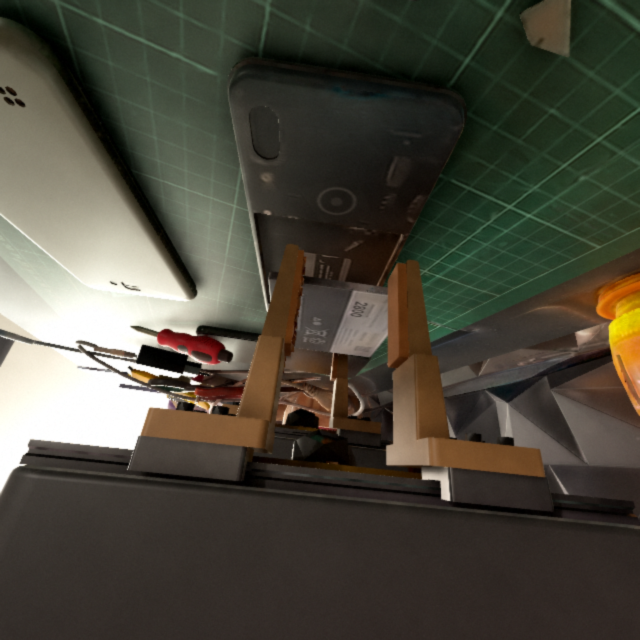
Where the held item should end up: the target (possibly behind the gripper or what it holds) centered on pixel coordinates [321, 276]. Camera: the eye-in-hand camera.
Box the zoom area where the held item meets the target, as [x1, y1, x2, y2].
[120, 100, 490, 470]
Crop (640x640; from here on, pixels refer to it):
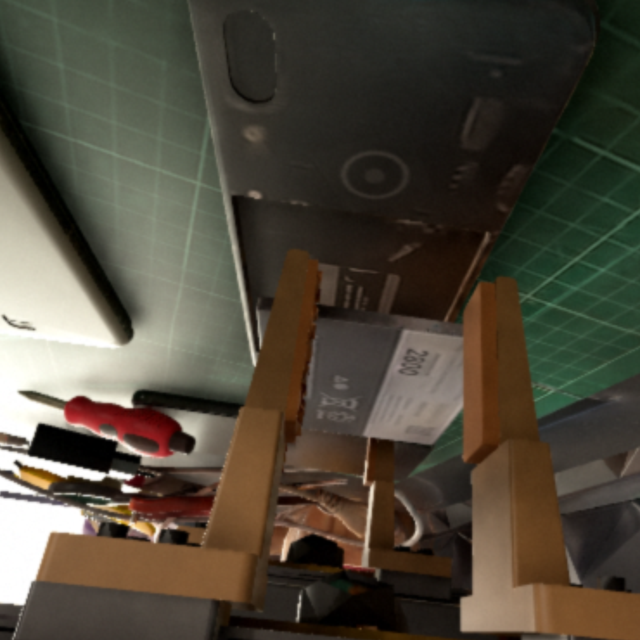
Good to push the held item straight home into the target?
No. Move the held item 7.9 mm left and 3.9 mm towards the camera. Then push it straight in.
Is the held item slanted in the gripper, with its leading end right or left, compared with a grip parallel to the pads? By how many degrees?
Hard to tell from this view: somewhere between 24 deg left and 8 deg right. A closer look or another angle would help.
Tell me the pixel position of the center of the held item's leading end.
(365,381)
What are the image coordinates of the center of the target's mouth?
(348,305)
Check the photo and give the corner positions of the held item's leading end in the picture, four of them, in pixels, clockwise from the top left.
(258,293), (515,330), (433,436), (268,415)
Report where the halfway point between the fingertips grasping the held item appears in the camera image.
(397,286)
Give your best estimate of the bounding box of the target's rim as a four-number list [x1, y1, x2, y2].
[229, 193, 493, 375]
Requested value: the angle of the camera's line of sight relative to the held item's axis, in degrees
65 deg
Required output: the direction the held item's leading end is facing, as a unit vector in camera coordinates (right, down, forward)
[0.10, -0.90, 0.42]
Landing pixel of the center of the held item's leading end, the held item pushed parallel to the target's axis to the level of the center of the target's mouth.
(373,315)
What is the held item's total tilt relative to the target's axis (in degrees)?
1 deg
